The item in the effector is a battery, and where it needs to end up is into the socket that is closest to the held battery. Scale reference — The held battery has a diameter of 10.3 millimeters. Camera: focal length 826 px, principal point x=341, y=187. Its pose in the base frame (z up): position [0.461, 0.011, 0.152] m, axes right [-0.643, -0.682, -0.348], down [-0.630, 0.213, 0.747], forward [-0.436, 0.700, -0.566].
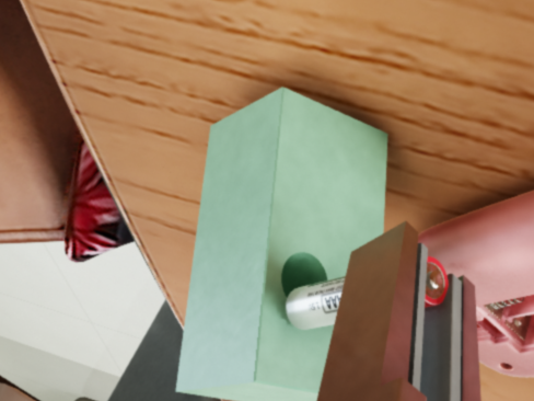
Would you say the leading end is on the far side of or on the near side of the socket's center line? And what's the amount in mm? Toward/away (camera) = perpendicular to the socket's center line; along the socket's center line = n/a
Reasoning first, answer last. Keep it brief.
Leading end at x=301, y=308, socket at x=305, y=281
Gap along the axis ≈ 1.3 mm
Pushed straight in, it lands at x=298, y=309
Its miss has a component of 13.1 px to the near side
Scale that way ≈ 3.14 px/mm
Offset = 13.1 / 3.14 = 4.2 mm
Answer: 4.2 mm to the near side

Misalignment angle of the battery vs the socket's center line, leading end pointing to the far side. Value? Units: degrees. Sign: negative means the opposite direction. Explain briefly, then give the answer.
Leading end at x=301, y=308
30 mm back along its center line: x=387, y=290
If it were straight, that would be at x=386, y=290
The difference has a component of 0.6 px to the far side
At about 3.24 px/mm, that's 0.6 / 3.24 = 0.2 mm
Its back end leans asin(0.2 / 30) = 0° that way
Answer: 0

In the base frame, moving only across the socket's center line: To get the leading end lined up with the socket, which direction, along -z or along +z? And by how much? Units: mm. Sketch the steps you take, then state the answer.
Move toward the bottom of the picture ≈ -6.3 mm, along [-0.70, -0.03, 0.71]
Move to the far side ≈ 4.2 mm, along [-0.71, -0.03, -0.70]
z: -6.3 × 0.71 + 4.2 × -0.7 = -7.4 mm
Answer: 7.4 mm -z

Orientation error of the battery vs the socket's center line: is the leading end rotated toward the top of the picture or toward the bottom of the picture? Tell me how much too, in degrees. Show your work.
Leading end at x=301, y=308
30 mm back along its center line: x=387, y=290
If it were straight, that would be at x=386, y=290
The difference has a component of 0.1 px toward the top of the picture
At about 4.64 px/mm, that's 0.1 / 4.64 = 0.0 mm
Its back end leans asin(0.0 / 30) = 0° that way
Answer: 0°

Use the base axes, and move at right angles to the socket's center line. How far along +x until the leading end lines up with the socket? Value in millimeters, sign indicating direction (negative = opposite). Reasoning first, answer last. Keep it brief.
Move toward the bottom of the picture ≈ -6.3 mm, along [-0.70, -0.03, 0.71]
Move to the far side ≈ 4.2 mm, along [-0.71, -0.03, -0.70]
x: -6.3 × -0.7 + 4.2 × -0.71 = 1.4 mm
Answer: 1.4

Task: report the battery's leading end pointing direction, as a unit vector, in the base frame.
[-0.04, 1.00, 0.00]

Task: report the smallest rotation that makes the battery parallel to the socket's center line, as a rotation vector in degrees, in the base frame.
[0, 0, 0]

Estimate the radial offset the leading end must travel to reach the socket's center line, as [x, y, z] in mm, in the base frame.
[1.4, 0.1, -7.4]
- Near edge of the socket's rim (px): x=282, y=286
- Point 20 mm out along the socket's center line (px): x=359, y=268
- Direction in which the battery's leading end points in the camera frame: [-0.66, 0.24, 0.71]
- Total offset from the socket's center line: 7.5 mm
